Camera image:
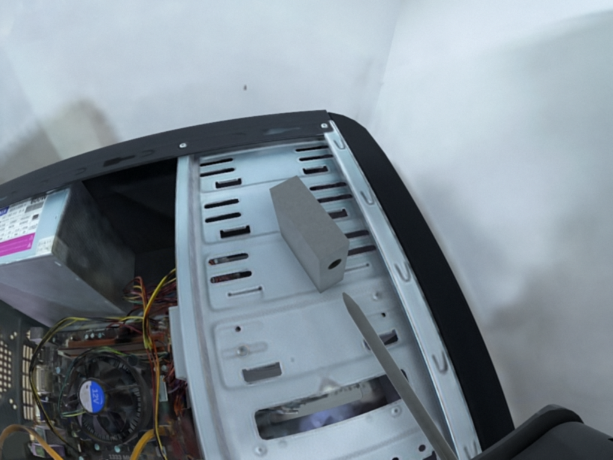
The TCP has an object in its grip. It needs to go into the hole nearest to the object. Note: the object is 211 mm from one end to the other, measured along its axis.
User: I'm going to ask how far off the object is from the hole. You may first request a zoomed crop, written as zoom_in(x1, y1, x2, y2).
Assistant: zoom_in(280, 220, 400, 340)
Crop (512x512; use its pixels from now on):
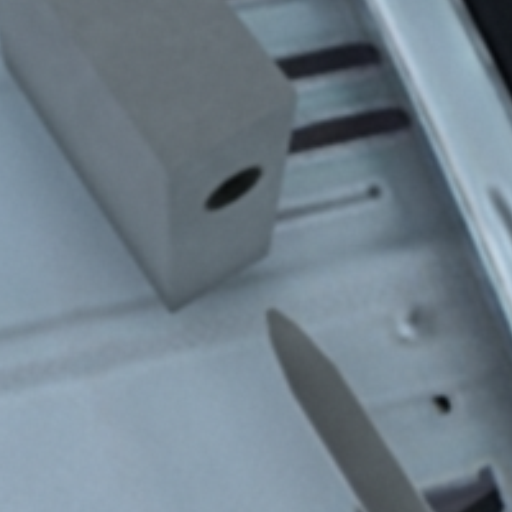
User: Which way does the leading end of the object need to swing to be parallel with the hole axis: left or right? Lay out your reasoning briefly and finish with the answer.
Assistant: Leading end at (270, 311)
10 mm back along its center line: (320, 390)
If it were straight, that would be at (326, 391)
The difference has a component of 4.6 px left
At about 10.29 px/mm, that's 4.6 / 10.29 = 0.4 mm
Its tail end leans asin(0.4 / 10) = 2° that way, so its leading end points right
Answer: left
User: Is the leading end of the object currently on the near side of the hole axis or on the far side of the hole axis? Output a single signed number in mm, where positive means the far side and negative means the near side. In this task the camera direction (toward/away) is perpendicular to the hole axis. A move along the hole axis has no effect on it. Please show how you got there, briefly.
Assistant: Leading end at (270, 311), hole at (233, 188)
Gap along the axis ≈ 14.4 mm
Pushed straight in, it lands at (192, 201)
Its miss has a component of 13.7 px to the near side
Scale that way ≈ 2.96 px/mm
Offset = 13.7 / 2.96 = 4.6 mm
Answer: -4.6
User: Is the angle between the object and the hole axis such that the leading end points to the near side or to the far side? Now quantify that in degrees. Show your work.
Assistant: If it were straight, the object would be seen about 78° from end-on
It's seen about 68° from end-on
Its tail end leans 78 - 68 = 10° to the near side, so its leading end points to the far side
Answer: 10° to the far side
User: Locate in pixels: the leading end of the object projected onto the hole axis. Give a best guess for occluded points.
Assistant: (310, 294)
